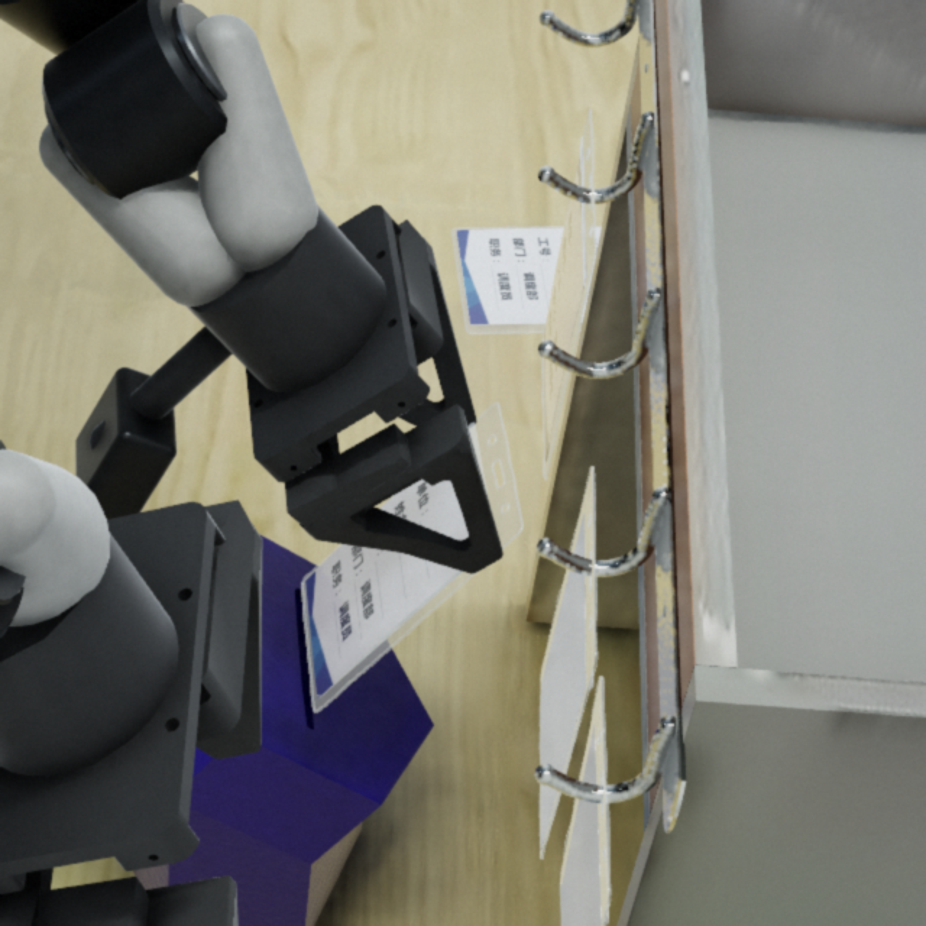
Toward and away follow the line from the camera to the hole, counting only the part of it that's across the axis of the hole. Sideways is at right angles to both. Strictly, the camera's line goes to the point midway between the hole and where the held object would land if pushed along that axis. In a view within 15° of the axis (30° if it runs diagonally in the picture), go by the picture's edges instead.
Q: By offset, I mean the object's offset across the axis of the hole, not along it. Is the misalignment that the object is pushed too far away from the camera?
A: No

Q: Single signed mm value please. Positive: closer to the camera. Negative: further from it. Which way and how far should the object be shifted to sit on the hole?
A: -17
